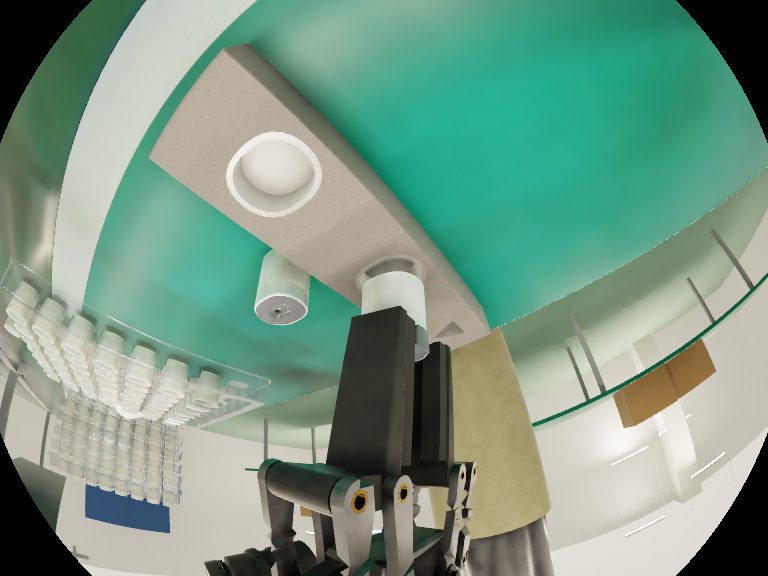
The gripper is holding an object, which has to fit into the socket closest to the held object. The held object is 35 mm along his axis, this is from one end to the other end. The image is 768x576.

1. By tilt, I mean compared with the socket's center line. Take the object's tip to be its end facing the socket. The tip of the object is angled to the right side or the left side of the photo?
It is angled to the right side.
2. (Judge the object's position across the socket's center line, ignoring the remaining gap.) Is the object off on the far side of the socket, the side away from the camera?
No
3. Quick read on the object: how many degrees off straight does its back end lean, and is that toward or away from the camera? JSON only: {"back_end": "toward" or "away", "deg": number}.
{"back_end": "away", "deg": 4}
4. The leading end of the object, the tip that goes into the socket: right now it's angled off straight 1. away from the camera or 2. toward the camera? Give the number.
2
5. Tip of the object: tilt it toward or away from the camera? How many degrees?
Away, 4°
